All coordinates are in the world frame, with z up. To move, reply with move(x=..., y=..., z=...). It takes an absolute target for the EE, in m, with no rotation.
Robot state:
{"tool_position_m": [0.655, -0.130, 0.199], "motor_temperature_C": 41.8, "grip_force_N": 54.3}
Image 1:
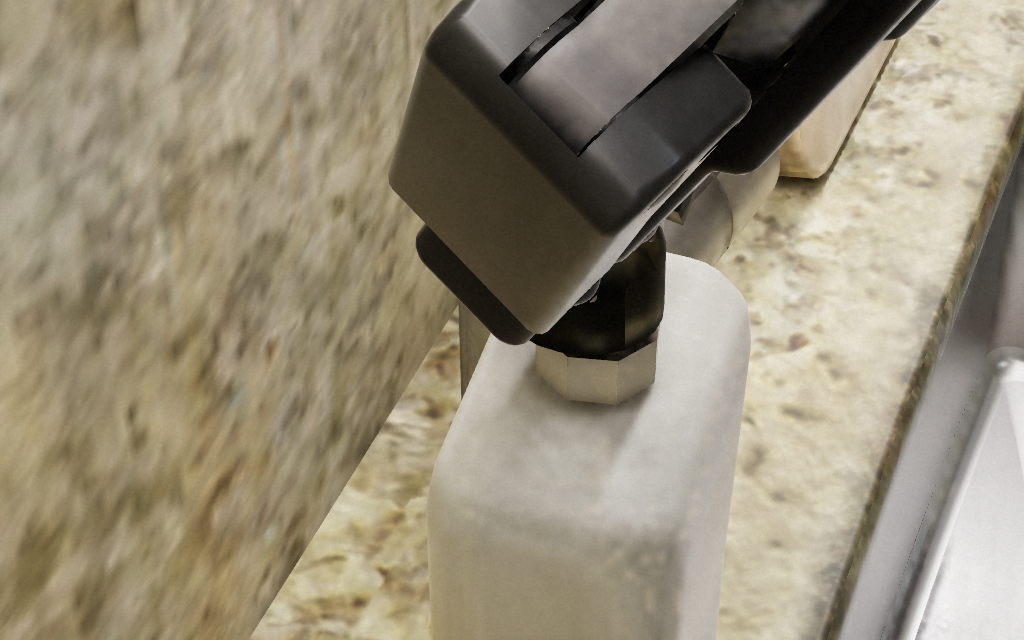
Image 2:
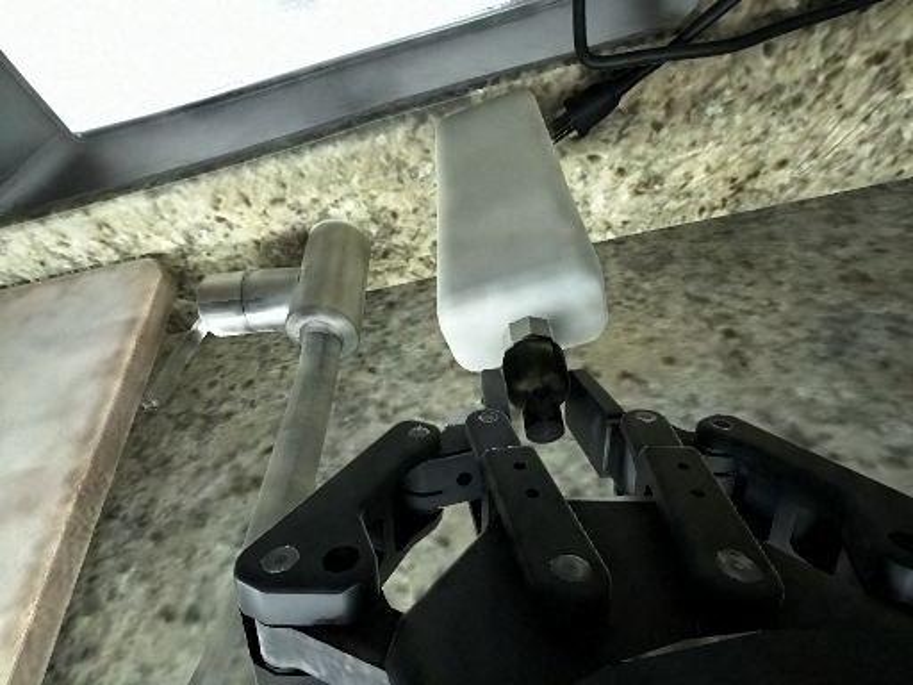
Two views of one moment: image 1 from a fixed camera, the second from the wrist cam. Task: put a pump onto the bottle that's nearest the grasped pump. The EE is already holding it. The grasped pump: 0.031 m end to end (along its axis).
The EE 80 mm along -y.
move(x=0.655, y=-0.210, z=0.199)
